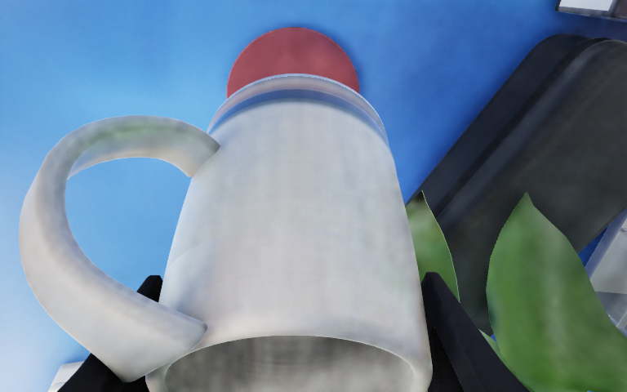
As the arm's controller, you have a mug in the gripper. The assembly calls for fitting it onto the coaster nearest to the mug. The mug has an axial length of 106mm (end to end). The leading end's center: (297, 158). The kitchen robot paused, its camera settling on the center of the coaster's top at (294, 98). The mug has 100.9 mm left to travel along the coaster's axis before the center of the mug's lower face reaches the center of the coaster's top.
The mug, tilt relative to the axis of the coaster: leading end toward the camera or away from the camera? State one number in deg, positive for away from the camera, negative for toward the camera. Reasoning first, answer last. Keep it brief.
If it were straight, the mug would be seen about 23° from end-on
It's seen about 37° from end-on
Its rear end leans 37 - 23 = 14° away from the camera, so its leading end points toward the camera
Answer: -14
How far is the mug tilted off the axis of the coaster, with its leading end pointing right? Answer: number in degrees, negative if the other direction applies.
+8
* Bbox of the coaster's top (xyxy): [226, 27, 360, 160]
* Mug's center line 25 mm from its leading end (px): (297, 196)
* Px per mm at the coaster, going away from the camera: 1.5
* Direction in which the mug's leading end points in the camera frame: [-0.03, -0.67, 0.74]
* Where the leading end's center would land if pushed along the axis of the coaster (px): (283, 99)
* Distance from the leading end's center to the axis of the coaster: 6.9 mm
